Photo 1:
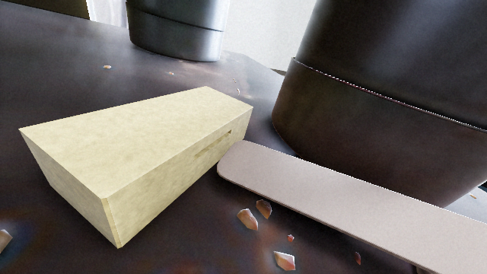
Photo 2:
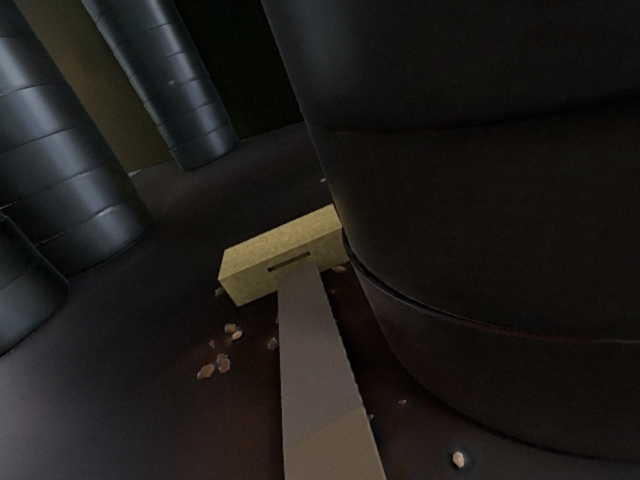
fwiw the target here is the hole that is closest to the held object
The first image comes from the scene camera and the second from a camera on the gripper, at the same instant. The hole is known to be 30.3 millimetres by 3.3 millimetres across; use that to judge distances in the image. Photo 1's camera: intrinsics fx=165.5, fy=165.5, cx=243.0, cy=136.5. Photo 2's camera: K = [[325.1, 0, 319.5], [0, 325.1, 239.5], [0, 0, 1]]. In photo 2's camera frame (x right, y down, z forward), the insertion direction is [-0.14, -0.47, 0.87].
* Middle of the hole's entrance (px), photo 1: (215, 142)
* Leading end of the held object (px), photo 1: (226, 152)
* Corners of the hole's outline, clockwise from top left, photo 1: (194, 155), (231, 129), (230, 134), (193, 161)
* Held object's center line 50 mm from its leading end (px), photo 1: (330, 193)
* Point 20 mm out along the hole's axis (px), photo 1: (251, 162)
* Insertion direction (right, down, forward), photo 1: [-0.86, -0.43, 0.27]
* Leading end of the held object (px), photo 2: (295, 270)
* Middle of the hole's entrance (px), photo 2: (288, 261)
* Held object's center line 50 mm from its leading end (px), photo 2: (303, 314)
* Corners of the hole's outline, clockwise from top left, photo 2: (266, 268), (309, 250), (311, 254), (268, 272)
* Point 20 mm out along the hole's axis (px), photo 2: (290, 279)
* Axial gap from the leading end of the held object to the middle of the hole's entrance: 5.6 mm
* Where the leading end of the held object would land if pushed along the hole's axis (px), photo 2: (295, 265)
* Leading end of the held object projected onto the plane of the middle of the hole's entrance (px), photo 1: (216, 147)
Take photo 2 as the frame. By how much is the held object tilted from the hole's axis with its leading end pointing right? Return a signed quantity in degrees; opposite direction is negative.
-1.0
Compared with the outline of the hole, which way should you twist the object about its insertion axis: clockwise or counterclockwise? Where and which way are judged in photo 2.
Twist it clockwise.
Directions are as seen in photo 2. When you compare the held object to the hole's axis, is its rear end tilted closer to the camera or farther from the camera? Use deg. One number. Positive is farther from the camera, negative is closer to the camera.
-7.2
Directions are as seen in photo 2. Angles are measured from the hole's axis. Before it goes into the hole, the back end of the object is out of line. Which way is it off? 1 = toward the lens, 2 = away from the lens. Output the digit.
1
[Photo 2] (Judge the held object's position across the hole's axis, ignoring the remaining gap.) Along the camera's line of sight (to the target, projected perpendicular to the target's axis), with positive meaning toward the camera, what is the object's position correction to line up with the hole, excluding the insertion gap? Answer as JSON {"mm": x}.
{"mm": 3.4}
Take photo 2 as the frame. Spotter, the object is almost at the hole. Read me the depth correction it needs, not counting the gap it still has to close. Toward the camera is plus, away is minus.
+3.4 mm
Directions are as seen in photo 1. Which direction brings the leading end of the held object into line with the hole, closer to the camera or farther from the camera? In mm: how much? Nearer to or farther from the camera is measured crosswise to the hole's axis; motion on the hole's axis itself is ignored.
Closer, 4.9 mm
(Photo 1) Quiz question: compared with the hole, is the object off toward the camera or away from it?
Away from it
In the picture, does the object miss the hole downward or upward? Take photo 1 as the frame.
It misses downward in the picture.
